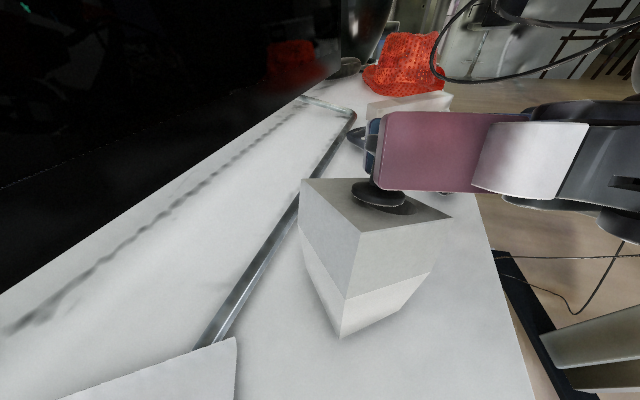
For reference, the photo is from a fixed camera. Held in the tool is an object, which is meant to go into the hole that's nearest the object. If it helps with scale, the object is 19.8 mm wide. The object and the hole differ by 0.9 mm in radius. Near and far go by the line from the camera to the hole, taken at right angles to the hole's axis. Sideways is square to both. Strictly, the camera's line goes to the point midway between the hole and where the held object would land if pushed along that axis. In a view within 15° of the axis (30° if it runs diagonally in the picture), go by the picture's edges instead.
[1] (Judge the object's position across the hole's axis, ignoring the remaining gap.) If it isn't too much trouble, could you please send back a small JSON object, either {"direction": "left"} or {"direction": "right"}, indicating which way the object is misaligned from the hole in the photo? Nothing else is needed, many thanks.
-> {"direction": "left"}

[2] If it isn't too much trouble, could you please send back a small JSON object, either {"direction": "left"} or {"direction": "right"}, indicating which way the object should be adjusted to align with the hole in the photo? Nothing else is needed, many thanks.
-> {"direction": "right"}

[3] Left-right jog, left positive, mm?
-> -5.1 mm

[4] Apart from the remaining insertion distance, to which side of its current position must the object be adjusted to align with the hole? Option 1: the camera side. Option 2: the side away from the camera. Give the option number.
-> 2

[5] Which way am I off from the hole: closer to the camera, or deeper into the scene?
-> Closer to the camera.
